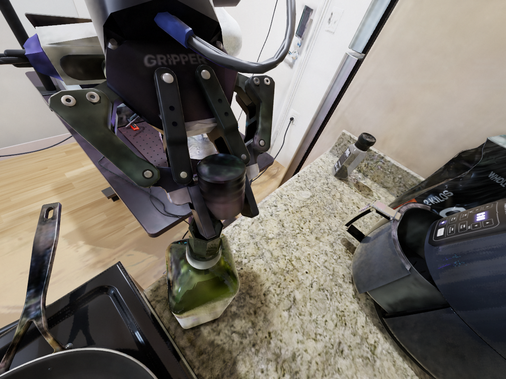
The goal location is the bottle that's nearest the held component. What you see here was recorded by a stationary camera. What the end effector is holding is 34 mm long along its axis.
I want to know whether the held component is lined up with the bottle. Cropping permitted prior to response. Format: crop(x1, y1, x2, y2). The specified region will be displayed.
crop(150, 160, 260, 270)
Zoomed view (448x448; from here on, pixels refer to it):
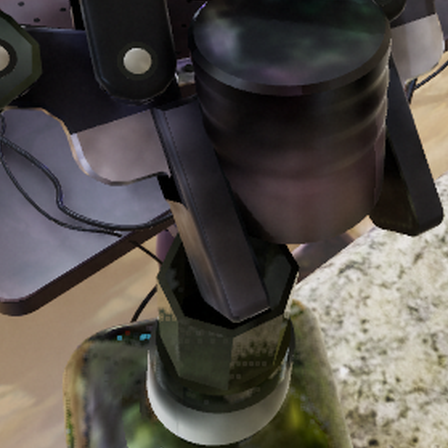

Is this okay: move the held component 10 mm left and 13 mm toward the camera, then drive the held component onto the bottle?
No. Swing the held component's top 8.8° right and 7.4° toward the camera, pivoting on its lower end. Then make that move, and slide it straight on.
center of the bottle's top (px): [229, 272]
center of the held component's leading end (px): [298, 177]
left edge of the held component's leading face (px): [212, 176]
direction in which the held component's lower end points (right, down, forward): [-0.07, 0.73, 0.68]
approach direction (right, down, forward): [-0.22, 0.63, 0.75]
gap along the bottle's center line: 15 mm
